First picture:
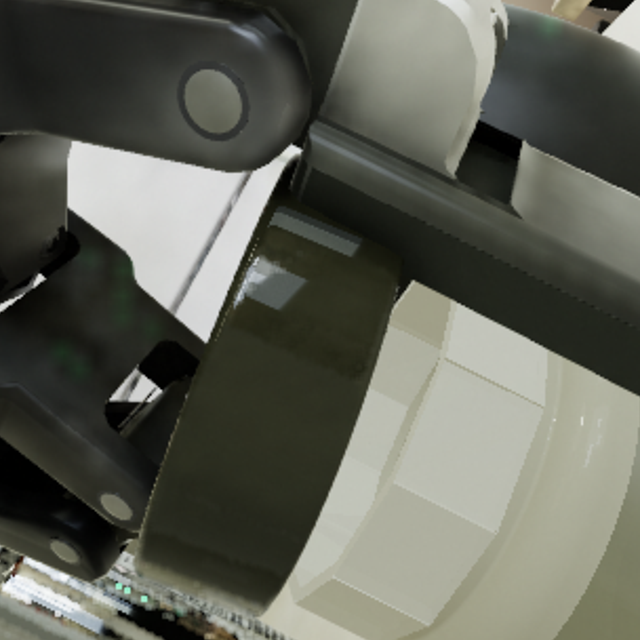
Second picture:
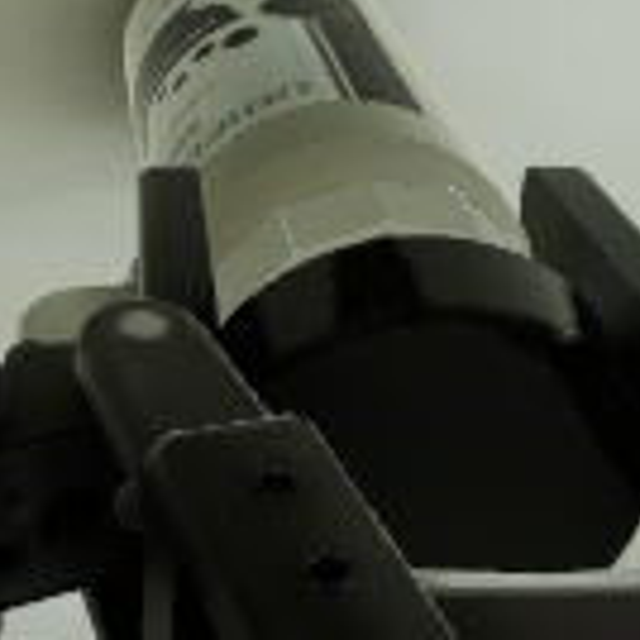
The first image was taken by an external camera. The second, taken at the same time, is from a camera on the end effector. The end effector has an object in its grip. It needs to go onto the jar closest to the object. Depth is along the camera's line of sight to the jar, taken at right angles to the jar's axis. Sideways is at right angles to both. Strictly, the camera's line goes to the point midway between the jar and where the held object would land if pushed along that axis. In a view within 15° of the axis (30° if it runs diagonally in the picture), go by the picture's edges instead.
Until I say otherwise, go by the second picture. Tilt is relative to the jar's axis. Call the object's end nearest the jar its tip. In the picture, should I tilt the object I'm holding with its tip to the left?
Yes
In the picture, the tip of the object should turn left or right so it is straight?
left
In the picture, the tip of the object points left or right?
right
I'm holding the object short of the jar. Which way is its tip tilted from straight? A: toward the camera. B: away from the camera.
A
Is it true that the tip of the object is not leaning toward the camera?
No
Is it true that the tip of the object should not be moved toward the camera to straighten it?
Yes
